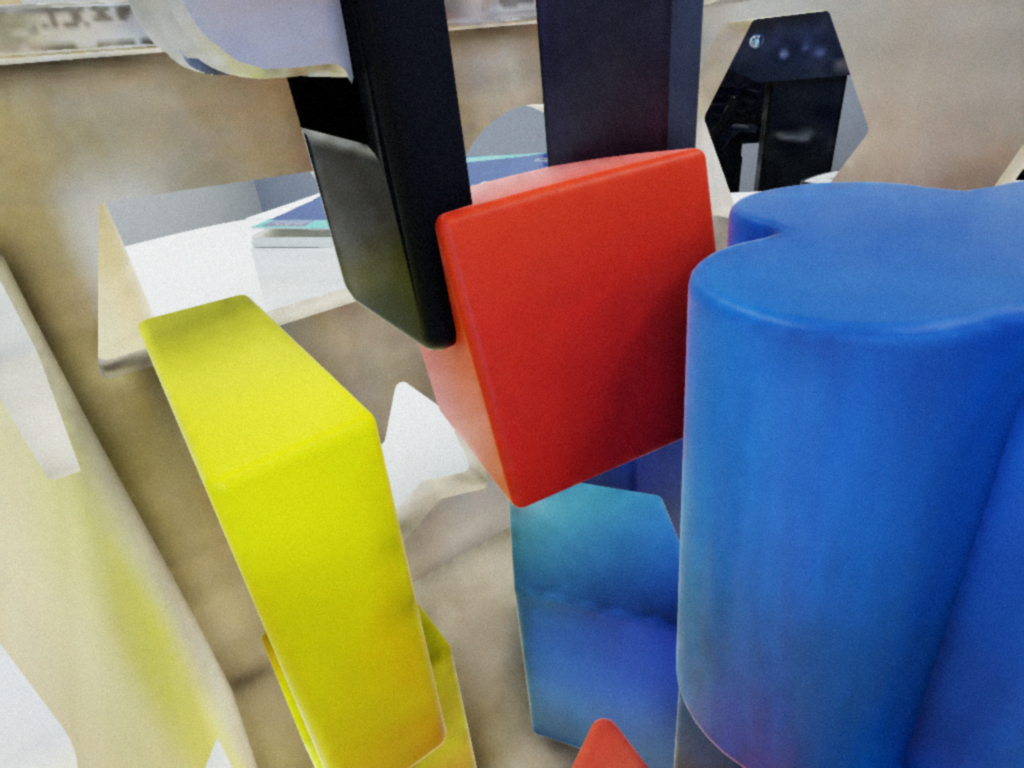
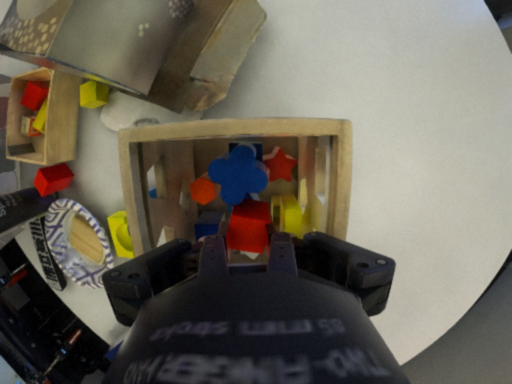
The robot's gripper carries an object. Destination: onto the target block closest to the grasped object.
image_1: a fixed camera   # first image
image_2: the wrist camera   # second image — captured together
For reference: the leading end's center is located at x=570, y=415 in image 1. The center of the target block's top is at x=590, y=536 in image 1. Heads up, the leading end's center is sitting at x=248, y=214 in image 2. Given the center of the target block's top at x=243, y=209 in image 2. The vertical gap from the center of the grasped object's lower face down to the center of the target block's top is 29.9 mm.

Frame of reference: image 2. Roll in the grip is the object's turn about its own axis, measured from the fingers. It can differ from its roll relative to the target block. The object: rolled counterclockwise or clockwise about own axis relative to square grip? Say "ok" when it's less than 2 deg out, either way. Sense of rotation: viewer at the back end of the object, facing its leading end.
Clockwise
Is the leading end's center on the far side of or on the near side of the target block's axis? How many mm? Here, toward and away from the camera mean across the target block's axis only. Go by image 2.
6 mm to the near side
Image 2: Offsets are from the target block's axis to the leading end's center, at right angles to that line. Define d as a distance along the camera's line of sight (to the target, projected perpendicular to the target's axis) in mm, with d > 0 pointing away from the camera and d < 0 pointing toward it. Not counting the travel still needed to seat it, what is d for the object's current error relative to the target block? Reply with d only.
-6
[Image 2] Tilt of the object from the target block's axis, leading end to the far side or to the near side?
Near side
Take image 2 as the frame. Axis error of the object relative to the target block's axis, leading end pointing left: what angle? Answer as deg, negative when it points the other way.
4.6
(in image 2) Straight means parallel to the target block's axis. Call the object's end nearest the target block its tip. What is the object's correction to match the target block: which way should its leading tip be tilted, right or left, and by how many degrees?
Right, 4.6 degrees
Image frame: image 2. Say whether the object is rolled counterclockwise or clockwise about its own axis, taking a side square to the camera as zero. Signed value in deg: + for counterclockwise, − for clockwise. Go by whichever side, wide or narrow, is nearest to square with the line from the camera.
-11.8
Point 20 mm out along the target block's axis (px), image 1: x=586, y=440
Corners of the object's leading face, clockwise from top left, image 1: x=438, y=412, x=605, y=349, x=736, y=418, x=517, y=516
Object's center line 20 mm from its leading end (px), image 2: x=248, y=226
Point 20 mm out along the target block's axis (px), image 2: x=241, y=216
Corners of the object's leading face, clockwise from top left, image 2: x=234, y=196, x=268, y=201, x=261, y=232, x=228, y=227
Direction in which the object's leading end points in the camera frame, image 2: [-0.04, -0.35, 0.94]
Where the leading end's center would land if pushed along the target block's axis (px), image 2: x=249, y=204
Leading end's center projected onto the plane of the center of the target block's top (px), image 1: x=578, y=572
